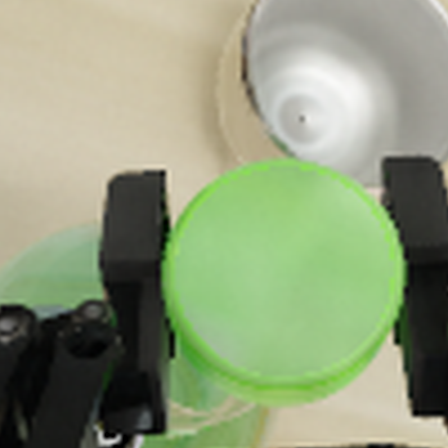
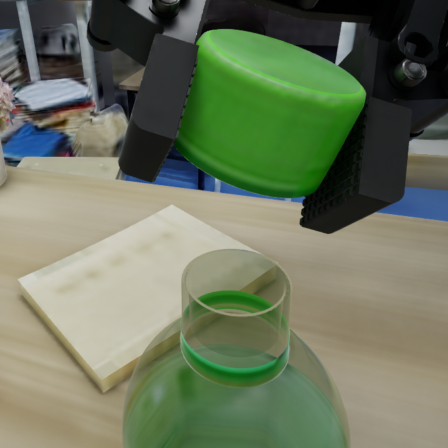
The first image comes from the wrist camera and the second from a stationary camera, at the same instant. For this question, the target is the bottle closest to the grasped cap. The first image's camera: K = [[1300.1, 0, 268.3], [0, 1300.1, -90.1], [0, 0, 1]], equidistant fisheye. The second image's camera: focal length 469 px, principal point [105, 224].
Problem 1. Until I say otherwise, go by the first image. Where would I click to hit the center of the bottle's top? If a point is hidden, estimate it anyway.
[205, 344]

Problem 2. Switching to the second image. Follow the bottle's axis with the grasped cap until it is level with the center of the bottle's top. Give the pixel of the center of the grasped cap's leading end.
[233, 285]

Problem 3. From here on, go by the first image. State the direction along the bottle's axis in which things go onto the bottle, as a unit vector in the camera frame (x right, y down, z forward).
[-0.33, 0.44, 0.83]

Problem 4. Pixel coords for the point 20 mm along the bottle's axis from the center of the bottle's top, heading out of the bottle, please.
[245, 324]

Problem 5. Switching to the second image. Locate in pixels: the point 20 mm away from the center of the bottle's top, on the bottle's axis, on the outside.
[240, 208]

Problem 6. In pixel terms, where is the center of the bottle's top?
[235, 281]

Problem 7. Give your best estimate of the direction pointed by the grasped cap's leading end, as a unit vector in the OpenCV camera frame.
[-0.24, 0.76, 0.60]

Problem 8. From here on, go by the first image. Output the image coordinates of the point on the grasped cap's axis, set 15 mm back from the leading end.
[280, 272]

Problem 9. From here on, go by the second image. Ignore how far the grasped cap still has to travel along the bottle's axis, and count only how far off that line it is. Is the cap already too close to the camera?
Yes

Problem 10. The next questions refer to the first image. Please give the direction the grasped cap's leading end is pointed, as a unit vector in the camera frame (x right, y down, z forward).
[0.01, 0.47, 0.88]

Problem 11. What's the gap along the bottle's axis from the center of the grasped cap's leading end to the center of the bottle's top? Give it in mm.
34 mm

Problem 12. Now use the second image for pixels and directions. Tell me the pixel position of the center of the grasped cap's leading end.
[242, 151]

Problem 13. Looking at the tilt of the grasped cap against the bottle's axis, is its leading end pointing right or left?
Left

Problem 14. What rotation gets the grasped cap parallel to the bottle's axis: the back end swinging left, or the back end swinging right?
Left

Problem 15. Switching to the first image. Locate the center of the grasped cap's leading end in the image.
[281, 296]

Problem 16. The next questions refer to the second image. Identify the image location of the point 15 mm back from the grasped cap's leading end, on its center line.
[278, 76]

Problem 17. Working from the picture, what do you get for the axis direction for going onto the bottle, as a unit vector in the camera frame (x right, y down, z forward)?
[0.10, 0.83, 0.55]

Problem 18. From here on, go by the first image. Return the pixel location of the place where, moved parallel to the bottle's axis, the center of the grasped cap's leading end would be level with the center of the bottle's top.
[207, 333]
